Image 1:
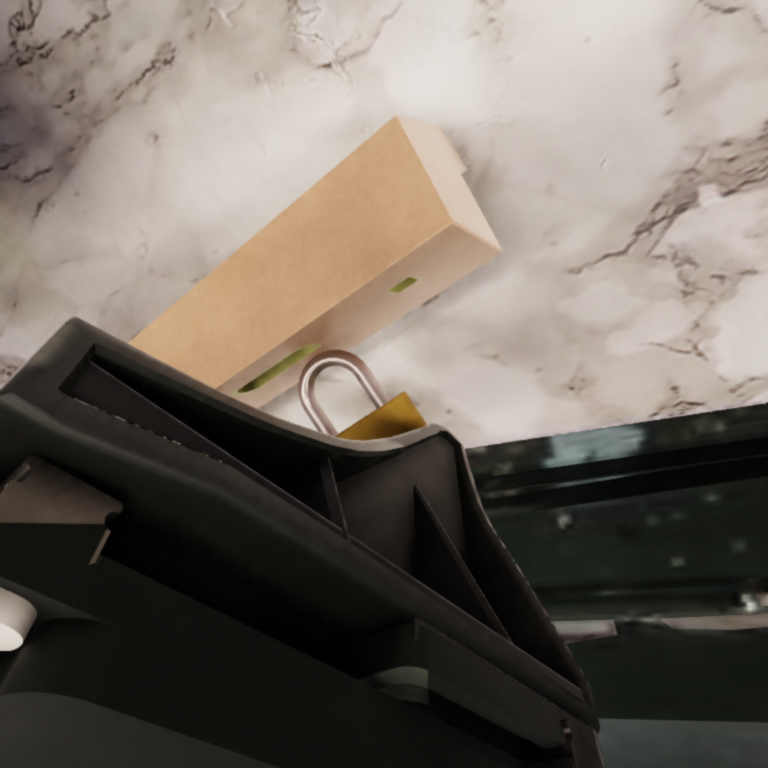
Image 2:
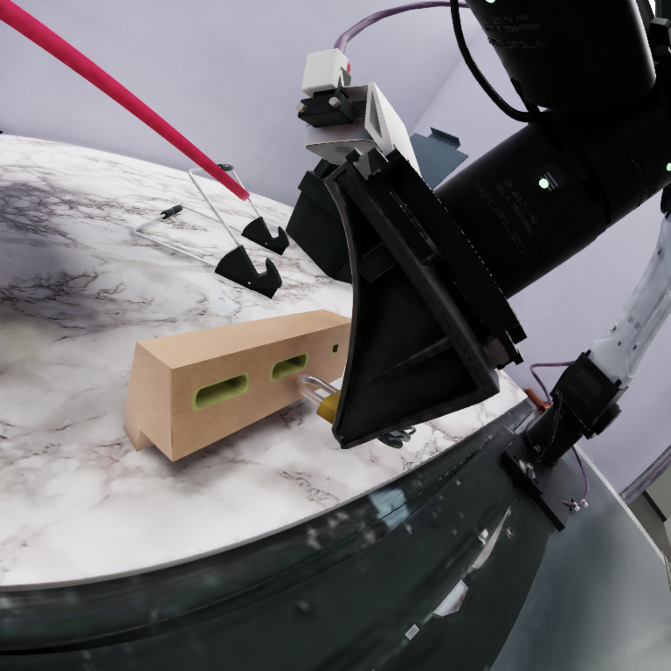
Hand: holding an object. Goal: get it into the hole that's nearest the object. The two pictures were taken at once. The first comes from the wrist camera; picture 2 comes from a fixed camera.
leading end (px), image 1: (314, 356)
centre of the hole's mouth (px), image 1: (275, 370)
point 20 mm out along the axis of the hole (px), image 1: (303, 430)
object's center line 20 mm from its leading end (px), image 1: (349, 410)
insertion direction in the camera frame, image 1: [-0.44, -0.89, 0.14]
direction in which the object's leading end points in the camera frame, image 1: [-0.55, -0.83, 0.01]
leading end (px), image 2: (297, 376)
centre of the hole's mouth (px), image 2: (290, 366)
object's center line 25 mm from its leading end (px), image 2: (333, 400)
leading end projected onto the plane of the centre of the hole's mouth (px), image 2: (297, 376)
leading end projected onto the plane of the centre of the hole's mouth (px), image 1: (314, 355)
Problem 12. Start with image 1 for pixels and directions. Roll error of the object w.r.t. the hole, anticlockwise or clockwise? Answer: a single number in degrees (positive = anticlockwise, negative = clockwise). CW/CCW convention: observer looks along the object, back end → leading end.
-8.2
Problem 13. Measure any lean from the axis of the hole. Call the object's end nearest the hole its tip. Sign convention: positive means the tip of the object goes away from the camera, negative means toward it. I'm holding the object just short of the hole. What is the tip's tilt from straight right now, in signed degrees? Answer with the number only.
-6.3
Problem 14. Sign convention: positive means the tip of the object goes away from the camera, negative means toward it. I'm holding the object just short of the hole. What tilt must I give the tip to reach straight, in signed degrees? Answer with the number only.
6.3
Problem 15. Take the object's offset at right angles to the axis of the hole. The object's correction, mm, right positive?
-12.5 mm
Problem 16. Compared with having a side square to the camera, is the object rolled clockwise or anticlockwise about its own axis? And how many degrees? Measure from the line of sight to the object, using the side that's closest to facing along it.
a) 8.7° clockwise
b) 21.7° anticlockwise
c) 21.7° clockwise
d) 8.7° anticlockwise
b
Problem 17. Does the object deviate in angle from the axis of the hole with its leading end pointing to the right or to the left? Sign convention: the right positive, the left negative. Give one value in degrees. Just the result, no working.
-8.2
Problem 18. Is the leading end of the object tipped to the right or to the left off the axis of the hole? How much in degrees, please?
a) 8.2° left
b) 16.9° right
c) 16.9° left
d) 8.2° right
a
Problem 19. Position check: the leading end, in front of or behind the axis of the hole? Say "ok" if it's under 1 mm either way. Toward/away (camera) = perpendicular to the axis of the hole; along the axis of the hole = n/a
behind
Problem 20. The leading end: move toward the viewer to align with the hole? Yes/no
yes
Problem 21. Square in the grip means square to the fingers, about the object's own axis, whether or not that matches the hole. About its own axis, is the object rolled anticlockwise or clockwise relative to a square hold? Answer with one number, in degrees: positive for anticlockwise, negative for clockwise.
-8.9
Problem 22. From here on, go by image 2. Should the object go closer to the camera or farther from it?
Closer
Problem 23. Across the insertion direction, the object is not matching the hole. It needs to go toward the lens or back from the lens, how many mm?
Toward the lens, 12.2 mm.
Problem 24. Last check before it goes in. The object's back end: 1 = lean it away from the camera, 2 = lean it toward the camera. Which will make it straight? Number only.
2
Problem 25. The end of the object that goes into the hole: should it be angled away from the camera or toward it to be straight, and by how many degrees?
Away from the camera, 7.7°
